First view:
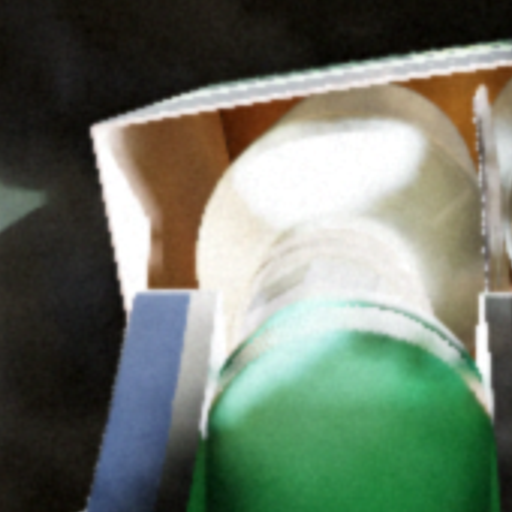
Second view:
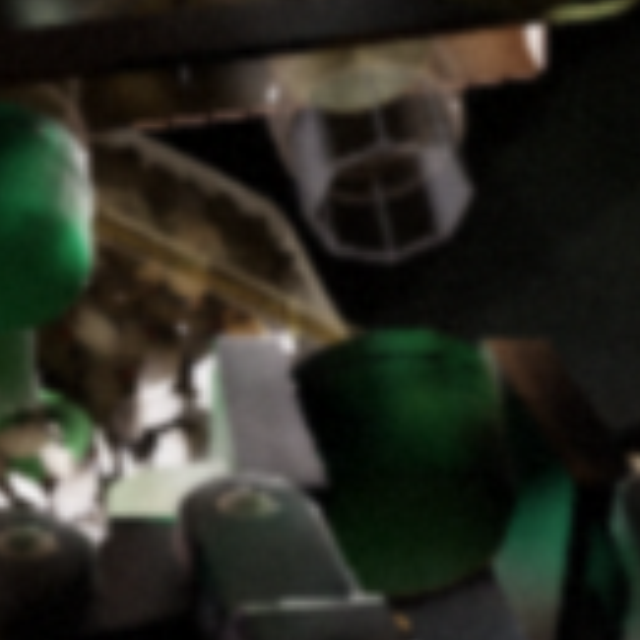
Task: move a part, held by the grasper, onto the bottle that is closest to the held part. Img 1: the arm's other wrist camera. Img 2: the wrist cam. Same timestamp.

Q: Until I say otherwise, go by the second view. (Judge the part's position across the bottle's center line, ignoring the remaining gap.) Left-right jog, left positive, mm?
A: -5.0 mm
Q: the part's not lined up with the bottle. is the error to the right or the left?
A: to the left
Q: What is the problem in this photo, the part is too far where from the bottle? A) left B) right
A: A
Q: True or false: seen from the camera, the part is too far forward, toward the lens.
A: False
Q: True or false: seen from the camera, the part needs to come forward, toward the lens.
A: True
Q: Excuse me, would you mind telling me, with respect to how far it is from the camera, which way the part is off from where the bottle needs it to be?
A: Too far from the camera
